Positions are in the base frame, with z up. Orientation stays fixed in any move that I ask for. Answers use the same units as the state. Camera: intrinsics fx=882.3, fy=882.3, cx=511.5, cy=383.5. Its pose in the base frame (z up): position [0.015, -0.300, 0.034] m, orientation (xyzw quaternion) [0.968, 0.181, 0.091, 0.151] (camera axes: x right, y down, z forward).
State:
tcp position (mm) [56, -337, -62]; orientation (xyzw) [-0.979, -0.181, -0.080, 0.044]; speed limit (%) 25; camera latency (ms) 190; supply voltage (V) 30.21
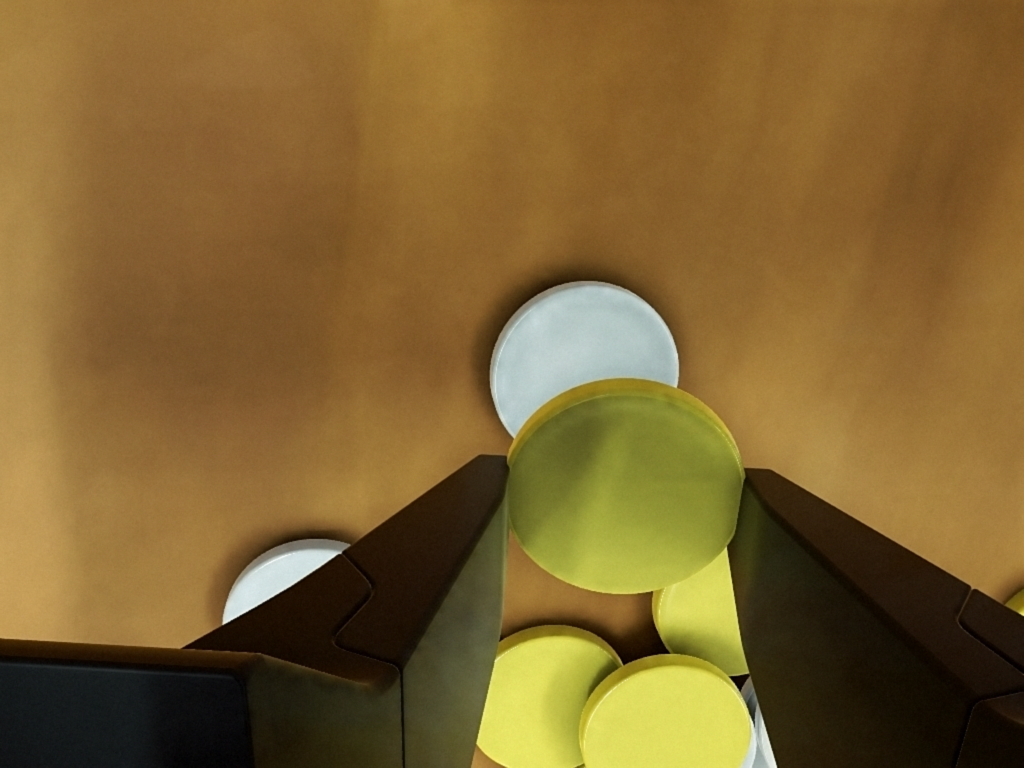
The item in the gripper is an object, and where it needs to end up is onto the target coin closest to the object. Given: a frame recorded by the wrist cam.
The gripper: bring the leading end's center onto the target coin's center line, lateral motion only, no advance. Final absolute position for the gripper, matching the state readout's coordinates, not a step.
[56, -333, -62]
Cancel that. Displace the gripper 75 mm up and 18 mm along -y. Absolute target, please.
[56, -355, 13]
